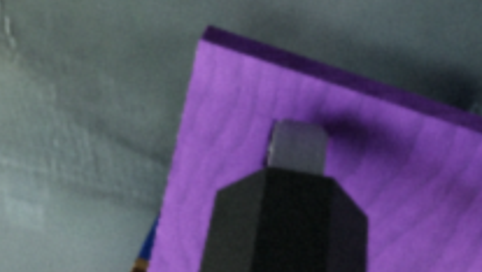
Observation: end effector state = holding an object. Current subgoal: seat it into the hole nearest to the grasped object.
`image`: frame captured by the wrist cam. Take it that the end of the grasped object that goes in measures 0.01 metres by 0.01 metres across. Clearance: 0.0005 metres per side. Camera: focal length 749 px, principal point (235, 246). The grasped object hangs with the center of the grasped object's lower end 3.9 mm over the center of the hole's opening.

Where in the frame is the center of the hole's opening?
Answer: (294, 153)
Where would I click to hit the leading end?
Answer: (299, 134)
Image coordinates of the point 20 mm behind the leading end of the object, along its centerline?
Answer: (289, 207)
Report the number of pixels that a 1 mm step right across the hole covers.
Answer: 4.9
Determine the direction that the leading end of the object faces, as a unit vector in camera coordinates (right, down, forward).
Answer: [0.14, -0.75, 0.65]
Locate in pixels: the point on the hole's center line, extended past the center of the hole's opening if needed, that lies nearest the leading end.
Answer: (291, 164)
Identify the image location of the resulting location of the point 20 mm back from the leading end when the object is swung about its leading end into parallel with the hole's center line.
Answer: (280, 196)
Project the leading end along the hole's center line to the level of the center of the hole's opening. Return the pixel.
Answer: (302, 124)
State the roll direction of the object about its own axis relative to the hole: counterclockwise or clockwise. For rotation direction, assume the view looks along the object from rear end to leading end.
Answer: counterclockwise
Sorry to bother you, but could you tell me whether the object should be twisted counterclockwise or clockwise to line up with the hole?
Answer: Clockwise
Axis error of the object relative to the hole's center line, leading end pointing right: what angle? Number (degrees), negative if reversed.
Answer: -6
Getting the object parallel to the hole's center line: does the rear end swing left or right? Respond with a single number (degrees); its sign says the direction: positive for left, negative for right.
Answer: 6
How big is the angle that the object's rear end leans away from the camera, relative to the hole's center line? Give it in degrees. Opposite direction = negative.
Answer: 6
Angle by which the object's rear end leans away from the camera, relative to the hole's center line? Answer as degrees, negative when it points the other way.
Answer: 6
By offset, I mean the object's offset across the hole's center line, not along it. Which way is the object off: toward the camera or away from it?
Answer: Toward the camera, 7.4 mm.
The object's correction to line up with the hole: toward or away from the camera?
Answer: Away
